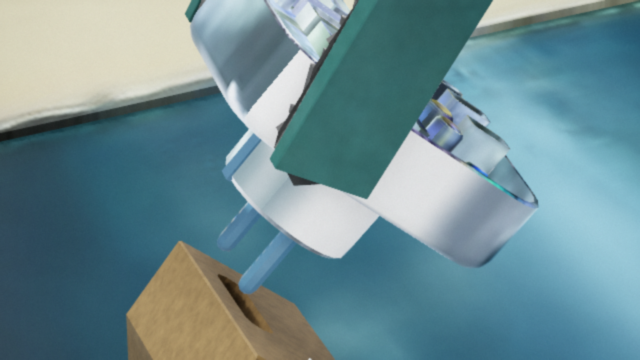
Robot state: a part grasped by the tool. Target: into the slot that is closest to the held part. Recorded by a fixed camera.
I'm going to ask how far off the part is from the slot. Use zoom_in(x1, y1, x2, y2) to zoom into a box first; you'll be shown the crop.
zoom_in(140, 80, 420, 360)
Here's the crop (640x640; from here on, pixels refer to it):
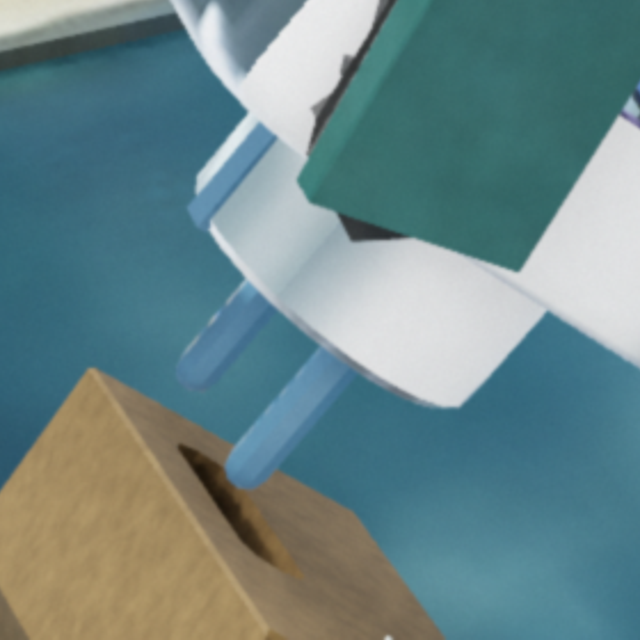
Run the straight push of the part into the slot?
No. Tilt the part's back end 4.4° left and 4.2° away from the camera, pivoting on its leading end. Shift the part 7.2 mm right and 4.0 mm towards the camera. Then slide it straight in.
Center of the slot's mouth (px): (239, 510)
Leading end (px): (209, 432)
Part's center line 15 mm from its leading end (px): (300, 325)
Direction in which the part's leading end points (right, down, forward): [-0.63, 0.74, 0.22]
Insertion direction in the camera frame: [-0.58, 0.80, 0.15]
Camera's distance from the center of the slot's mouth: 57.6 cm
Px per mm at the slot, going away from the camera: 2.1
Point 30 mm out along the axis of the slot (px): (409, 276)
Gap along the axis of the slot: 3.9 mm
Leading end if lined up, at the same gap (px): (261, 480)
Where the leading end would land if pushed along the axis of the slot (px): (187, 462)
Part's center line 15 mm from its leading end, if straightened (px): (293, 316)
